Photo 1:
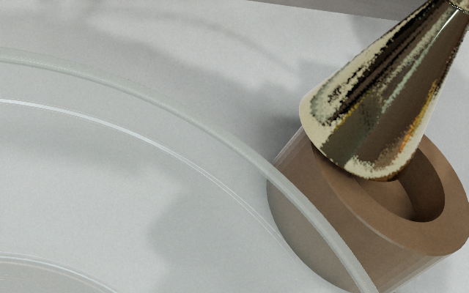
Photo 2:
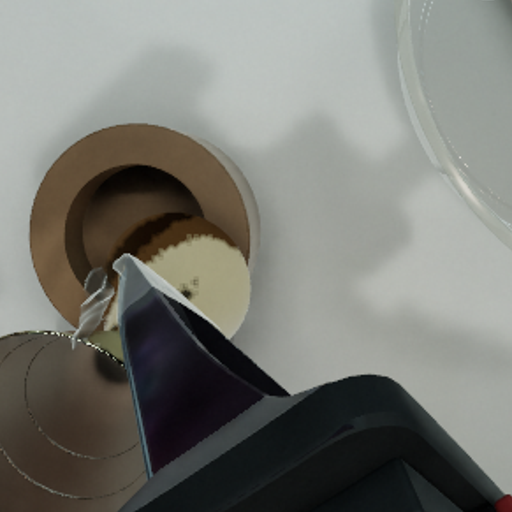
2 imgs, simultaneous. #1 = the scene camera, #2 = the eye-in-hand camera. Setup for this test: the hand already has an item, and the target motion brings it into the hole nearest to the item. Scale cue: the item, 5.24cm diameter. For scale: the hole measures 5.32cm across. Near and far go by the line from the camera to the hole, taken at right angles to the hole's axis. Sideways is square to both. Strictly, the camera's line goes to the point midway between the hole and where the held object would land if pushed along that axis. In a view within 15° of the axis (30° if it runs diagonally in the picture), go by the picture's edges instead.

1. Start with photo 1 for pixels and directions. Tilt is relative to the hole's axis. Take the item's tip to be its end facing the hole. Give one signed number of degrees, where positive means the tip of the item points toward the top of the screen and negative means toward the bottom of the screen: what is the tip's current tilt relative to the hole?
-4.4
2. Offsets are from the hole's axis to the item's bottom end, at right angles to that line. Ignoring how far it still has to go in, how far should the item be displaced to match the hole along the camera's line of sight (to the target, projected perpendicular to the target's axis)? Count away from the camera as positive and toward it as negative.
+6 mm
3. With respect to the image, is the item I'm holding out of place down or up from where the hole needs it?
up
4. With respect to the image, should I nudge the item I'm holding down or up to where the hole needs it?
down
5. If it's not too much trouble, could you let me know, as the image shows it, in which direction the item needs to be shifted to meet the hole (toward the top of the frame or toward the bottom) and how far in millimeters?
Toward the bottom of the frame, 21 mm
